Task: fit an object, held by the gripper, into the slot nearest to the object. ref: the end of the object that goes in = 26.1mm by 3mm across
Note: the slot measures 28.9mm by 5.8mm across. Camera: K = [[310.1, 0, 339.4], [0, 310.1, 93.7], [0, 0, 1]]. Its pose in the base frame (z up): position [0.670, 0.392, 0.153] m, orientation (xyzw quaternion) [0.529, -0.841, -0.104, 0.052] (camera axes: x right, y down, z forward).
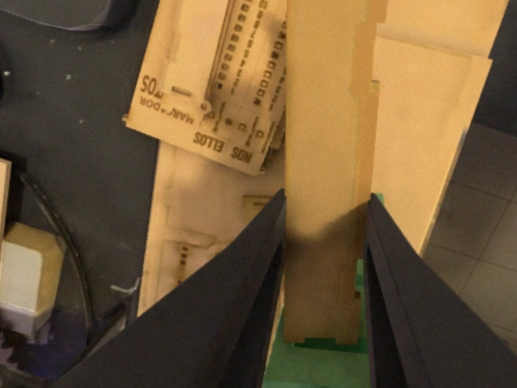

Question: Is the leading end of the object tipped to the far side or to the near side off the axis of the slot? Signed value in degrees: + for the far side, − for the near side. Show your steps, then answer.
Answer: If it were straight, the object would be seen about 38° from end-on
It's seen about 37° from end-on
Its back end leans 38 - 37 = 1° to the near side, so its leading end points to the far side
Answer: +1
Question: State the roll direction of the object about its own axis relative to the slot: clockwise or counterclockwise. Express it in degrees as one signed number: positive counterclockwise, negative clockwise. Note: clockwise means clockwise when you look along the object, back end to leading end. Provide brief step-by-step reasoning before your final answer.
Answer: Across its leading end, its midline runs from [283, 338] to [357, 340]
Matched to the slot, that would run from [283, 335] to [357, 342]
So it's rolled about 3° counterclockwise
Answer: +3
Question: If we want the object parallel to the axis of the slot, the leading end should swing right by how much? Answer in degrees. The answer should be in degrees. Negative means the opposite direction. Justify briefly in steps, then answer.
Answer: Leading end at [320, 339]
50 mm back along its center line: [326, 216]
If it were straight, that would be at [327, 214]
The difference has a component of 0.7 px left
At about 3.17 px/mm, that's 0.7 / 3.17 = 0.2 mm
Its back end leans asin(0.2 / 50) = 0° that way
Answer: 0
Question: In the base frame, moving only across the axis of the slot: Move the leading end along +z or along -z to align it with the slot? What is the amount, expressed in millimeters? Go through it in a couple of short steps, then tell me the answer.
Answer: Move right ≈ 4.6 mm, along [-0.49, -0.87, 0.00]
Move to the far side ≈ 0.4 mm, along [0.00, 0.00, -1.00]
z: 4.6 × 0.0 + 0.4 × -1.0 = -0.4 mm
Answer: 0.4 mm -z
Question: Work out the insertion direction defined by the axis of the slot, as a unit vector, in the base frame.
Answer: [-0.87, 0.49, 0.00]
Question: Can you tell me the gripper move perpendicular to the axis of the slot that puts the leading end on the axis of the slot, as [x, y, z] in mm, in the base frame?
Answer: [-2.2, -4.0, -0.4]
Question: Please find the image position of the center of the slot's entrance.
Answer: [332, 342]
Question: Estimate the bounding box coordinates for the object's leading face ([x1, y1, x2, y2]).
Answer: [283, 333, 357, 345]
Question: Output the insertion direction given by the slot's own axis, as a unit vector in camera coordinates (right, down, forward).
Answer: [-0.06, 0.97, 0.23]
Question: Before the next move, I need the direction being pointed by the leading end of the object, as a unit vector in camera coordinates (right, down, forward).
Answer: [-0.05, 0.97, 0.25]
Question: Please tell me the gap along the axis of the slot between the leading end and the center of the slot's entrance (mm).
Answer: 1.5
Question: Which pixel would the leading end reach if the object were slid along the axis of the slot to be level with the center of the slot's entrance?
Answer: [320, 342]
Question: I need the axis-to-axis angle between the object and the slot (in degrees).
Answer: 1
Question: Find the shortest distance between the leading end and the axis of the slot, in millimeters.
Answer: 4.6
